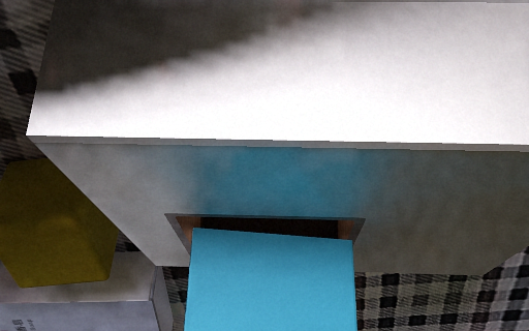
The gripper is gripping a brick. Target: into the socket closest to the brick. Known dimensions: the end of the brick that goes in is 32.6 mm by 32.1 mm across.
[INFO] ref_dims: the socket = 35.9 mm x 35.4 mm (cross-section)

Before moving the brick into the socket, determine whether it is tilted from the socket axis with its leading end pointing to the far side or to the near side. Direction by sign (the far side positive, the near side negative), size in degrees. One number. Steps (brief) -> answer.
If it were straight, the brick would be seen about 77° from end-on
It's seen about 70° from end-on
Its back end leans 77 - 70 = 7° to the near side, so its leading end points to the far side
Answer: 7

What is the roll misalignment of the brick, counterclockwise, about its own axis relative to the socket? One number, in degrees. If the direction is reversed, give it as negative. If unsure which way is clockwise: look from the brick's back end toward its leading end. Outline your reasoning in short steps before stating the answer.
Across its leading end, its midline runs from x=190, y=254 to x=336, y=264
Matched to the socket, that would run from x=191, y=258 to x=337, y=261
So it's rolled about 8° clockwise
Answer: -8

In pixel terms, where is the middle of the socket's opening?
x=266, y=241

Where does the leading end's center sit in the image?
x=264, y=259

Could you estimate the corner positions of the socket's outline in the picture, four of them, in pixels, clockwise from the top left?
x=171, y=215, x=354, y=220, x=340, y=261, x=198, y=257

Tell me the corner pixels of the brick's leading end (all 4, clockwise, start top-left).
x=190, y=226, x=353, y=238, x=322, y=286, x=191, y=277

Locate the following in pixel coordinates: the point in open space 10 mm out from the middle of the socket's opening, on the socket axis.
x=264, y=286

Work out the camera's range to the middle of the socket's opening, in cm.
13.0 cm

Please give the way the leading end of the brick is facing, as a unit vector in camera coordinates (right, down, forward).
[0.03, -0.87, 0.48]

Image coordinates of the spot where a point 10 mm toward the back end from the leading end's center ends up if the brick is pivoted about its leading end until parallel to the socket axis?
x=262, y=306

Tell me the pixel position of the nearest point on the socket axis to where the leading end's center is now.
x=265, y=259

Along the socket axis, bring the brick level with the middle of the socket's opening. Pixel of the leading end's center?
x=264, y=241
